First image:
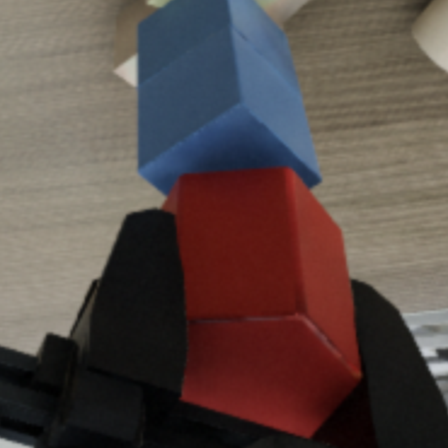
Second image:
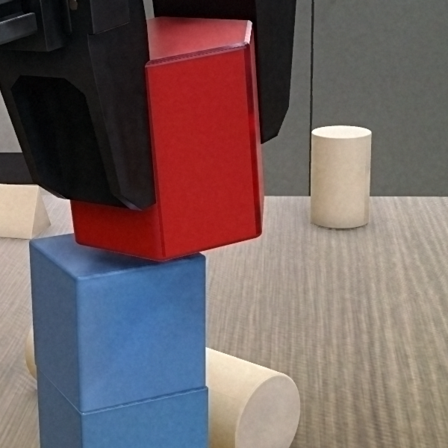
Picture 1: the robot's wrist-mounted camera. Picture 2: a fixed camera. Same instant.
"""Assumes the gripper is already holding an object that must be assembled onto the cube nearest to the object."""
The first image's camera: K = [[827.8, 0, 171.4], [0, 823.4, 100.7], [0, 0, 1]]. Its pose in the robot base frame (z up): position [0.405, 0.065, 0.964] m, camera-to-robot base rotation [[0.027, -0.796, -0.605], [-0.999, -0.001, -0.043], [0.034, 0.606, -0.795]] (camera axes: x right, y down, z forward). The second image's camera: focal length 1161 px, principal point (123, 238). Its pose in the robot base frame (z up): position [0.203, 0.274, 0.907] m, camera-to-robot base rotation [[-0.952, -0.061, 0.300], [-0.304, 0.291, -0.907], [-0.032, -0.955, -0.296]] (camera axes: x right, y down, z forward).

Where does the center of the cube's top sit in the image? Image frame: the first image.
(230, 178)

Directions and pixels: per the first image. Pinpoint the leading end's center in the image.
(241, 235)

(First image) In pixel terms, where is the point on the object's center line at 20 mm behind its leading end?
(242, 304)

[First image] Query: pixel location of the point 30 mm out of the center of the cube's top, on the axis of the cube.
(245, 284)

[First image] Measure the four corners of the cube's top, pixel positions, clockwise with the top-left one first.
(134, 173), (242, 101), (325, 182), (221, 244)

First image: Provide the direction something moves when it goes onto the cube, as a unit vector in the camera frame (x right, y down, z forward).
[-0.03, -0.61, 0.79]

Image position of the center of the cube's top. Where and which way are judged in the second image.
(115, 246)

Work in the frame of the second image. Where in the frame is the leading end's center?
(172, 221)

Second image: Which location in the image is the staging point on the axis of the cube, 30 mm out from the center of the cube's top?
(110, 111)

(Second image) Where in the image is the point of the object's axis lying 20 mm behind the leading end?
(164, 133)

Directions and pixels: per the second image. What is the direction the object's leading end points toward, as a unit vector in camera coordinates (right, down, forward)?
[0.10, 0.93, 0.37]

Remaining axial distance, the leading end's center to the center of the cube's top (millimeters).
6 mm

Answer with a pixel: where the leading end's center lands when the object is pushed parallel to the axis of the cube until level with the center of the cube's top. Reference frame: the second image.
(173, 245)

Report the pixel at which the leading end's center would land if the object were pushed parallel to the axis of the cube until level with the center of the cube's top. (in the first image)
(239, 218)

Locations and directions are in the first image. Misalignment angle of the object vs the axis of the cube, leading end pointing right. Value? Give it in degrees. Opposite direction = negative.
+5

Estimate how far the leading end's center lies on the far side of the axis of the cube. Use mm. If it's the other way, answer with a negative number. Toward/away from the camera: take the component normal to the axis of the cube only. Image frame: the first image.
+13

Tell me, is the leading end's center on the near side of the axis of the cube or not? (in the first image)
No

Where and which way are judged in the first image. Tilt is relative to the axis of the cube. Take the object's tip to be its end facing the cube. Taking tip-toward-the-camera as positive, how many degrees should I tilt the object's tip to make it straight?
3 degrees

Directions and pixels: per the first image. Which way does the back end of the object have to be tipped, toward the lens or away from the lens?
Away from the lens

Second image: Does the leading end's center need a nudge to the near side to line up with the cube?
No

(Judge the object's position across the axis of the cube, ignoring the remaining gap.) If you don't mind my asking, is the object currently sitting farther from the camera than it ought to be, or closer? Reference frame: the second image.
closer
